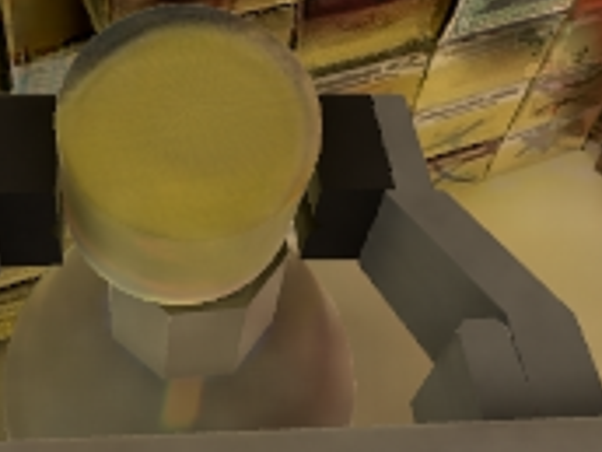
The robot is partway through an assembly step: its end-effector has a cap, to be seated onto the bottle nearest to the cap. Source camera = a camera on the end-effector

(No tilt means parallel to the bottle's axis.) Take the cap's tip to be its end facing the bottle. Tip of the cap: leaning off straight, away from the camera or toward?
Away
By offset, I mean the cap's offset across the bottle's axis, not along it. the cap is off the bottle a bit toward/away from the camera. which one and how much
away, 2.4 mm
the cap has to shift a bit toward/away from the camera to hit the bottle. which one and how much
toward, 2.4 mm
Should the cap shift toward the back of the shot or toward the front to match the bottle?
Toward the front
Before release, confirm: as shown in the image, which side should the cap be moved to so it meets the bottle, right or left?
Right
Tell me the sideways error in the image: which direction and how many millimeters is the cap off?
Left, 3.2 mm
